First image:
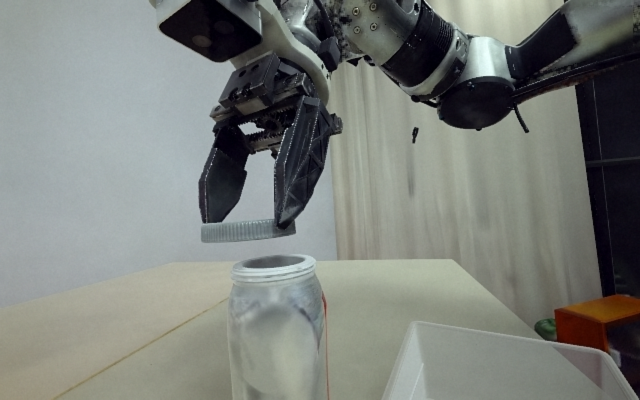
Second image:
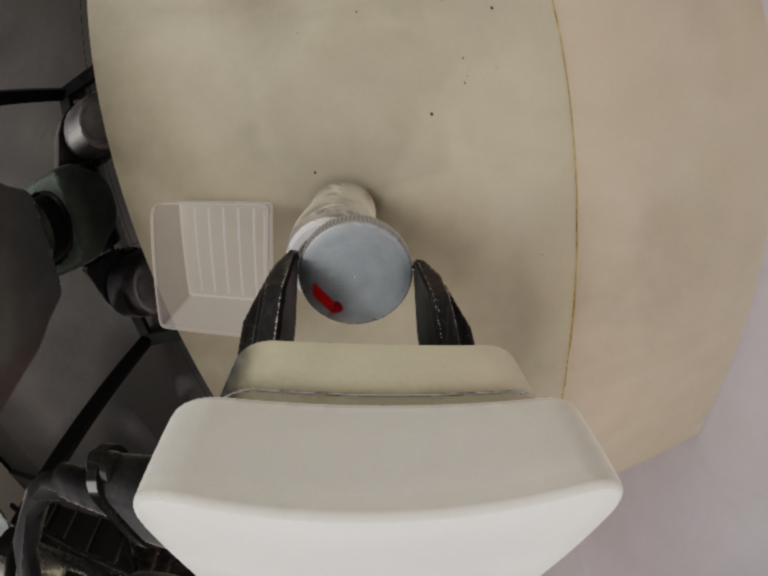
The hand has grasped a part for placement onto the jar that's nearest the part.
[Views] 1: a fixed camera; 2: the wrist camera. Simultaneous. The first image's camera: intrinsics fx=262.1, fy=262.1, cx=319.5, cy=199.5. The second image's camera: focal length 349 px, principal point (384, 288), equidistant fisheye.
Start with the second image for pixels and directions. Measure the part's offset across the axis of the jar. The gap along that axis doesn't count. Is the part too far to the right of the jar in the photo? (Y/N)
Y
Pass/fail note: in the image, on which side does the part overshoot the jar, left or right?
Right
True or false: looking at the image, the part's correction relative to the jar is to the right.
False
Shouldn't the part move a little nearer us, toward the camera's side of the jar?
No
